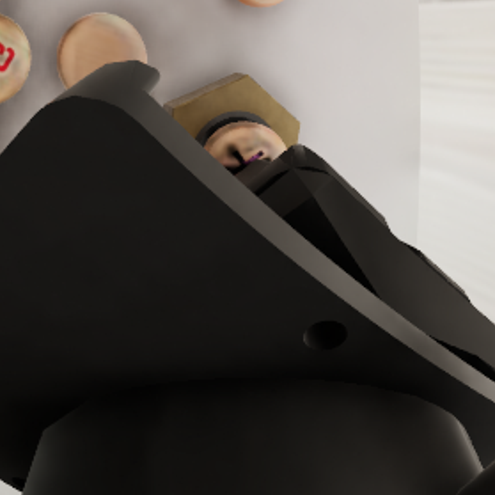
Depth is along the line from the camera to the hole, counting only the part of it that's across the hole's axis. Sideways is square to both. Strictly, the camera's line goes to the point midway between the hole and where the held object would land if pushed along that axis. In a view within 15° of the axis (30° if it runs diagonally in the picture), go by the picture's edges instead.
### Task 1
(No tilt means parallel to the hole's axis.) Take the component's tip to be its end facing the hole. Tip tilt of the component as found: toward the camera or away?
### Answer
As found, the tip is tilted 16° away from the camera.
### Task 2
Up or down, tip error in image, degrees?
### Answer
Up 8°
